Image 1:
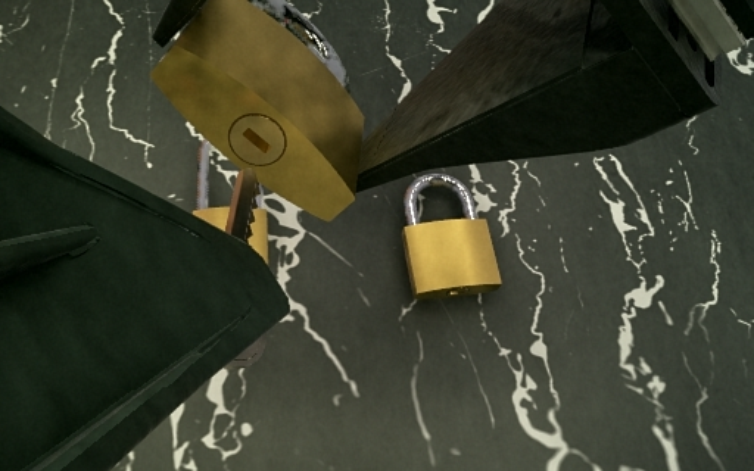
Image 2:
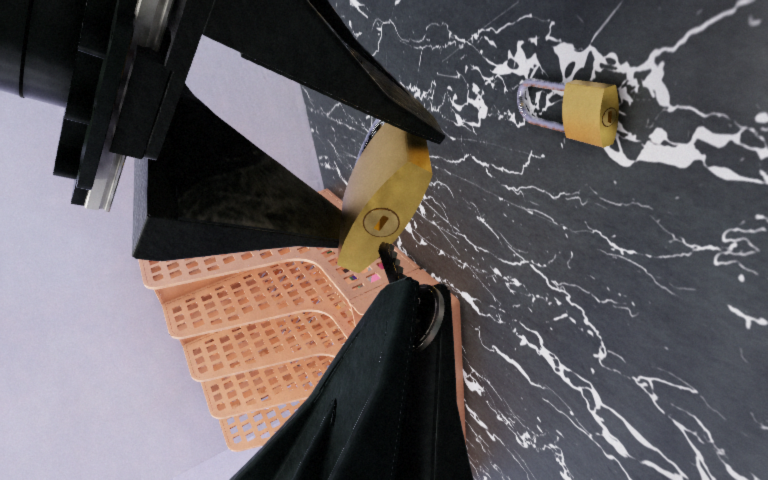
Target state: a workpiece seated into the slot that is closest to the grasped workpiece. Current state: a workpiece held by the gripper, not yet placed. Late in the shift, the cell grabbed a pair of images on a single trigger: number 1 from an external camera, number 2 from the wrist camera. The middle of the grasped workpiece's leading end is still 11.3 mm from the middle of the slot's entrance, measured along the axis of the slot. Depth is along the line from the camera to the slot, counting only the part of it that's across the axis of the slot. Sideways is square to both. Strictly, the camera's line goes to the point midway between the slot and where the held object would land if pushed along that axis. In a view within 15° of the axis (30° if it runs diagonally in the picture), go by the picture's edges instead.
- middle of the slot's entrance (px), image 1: (257, 140)
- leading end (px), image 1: (249, 170)
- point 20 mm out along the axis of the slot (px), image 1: (238, 193)
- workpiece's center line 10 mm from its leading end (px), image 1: (241, 208)
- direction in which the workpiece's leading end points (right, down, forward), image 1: [0.02, -0.74, 0.68]
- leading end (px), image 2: (382, 244)
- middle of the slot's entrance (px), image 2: (381, 223)
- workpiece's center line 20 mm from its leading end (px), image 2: (399, 287)
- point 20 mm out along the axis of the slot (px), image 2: (382, 265)
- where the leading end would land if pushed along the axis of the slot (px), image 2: (382, 222)
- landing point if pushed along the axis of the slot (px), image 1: (259, 142)
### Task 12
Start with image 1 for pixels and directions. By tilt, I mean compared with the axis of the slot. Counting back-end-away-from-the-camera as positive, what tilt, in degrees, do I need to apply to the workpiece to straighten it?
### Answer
-11 degrees
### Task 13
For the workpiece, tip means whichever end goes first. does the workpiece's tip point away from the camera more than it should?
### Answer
no
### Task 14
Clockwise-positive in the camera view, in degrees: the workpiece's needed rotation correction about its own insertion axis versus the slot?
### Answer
-10°
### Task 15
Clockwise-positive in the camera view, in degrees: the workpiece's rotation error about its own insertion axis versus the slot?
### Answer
10°
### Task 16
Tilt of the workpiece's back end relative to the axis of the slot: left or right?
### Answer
right
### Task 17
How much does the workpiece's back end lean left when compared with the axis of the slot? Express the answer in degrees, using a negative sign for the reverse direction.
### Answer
-5
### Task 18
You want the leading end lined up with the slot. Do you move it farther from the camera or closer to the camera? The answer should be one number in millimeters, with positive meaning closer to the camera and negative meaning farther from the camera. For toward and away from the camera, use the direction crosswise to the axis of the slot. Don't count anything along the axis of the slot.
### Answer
+0.2
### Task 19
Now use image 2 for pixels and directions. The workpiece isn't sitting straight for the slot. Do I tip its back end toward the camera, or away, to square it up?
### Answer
Away
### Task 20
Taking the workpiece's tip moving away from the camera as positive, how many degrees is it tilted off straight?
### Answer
4°
